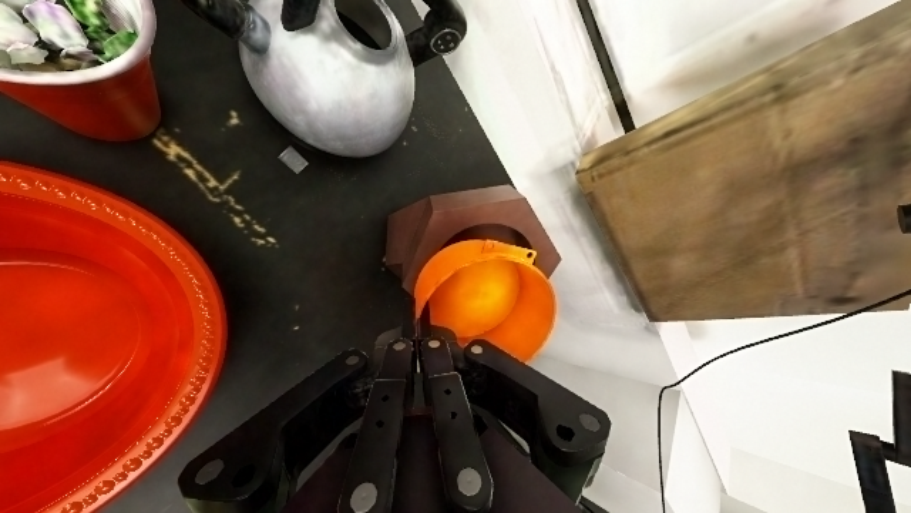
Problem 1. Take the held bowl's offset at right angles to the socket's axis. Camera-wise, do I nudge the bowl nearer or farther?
farther

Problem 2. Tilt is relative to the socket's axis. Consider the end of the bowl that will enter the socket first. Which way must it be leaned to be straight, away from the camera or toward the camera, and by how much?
Toward the camera, 6°

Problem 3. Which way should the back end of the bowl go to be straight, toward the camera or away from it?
Away from the camera, by 6°.

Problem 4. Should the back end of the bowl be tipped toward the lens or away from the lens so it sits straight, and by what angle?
Away from the lens, 6°

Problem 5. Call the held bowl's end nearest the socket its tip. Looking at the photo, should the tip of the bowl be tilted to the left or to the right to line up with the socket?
To the right.

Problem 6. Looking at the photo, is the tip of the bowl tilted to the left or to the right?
To the left.

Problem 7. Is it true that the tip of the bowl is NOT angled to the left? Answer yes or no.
no

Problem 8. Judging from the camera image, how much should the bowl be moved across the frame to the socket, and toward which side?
15.7 mm toward the right

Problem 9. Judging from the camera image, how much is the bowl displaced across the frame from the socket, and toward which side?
15.7 mm toward the left

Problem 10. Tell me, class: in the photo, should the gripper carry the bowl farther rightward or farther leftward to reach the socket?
It should carry it farther rightward.
